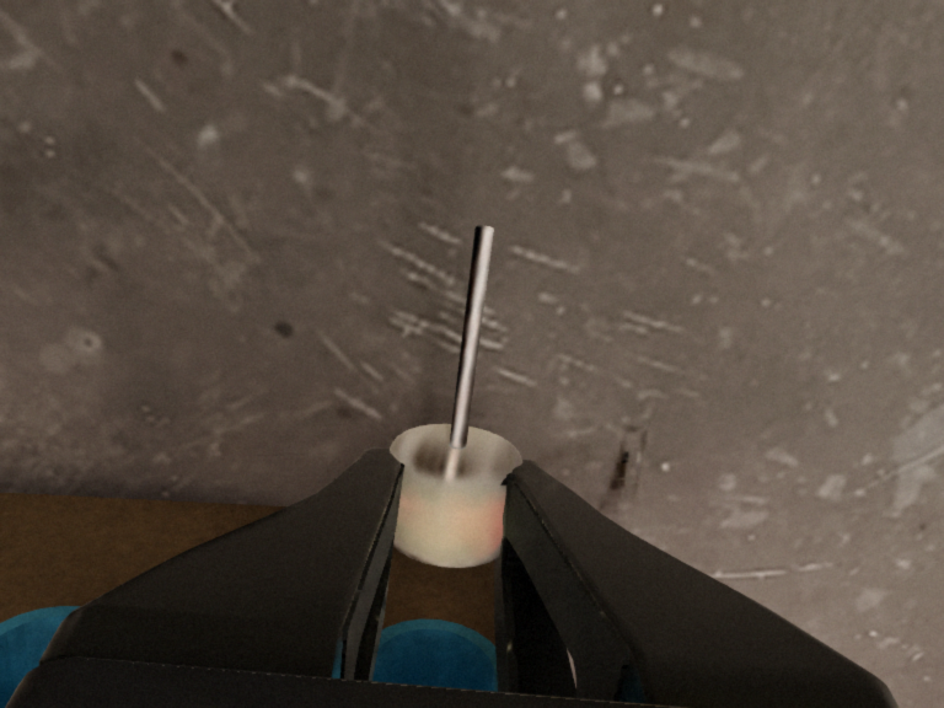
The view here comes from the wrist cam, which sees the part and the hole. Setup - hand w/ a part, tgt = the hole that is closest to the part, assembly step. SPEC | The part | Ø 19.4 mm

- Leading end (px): [446, 538]
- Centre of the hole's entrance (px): [432, 673]
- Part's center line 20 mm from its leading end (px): [461, 414]
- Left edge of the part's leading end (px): [381, 530]
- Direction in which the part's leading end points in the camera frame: [-0.12, 0.95, 0.30]
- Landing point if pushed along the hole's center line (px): [431, 665]
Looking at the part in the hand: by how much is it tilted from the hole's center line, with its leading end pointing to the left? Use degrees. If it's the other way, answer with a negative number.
0
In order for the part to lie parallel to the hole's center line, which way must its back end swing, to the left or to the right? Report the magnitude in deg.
0°
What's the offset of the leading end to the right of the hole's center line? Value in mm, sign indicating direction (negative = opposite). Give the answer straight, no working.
-0.5
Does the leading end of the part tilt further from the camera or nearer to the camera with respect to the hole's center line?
Nearer
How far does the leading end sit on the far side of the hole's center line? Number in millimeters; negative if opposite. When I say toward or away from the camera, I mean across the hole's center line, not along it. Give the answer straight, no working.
1.7
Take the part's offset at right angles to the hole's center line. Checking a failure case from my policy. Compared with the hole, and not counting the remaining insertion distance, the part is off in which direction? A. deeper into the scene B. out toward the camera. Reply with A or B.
A
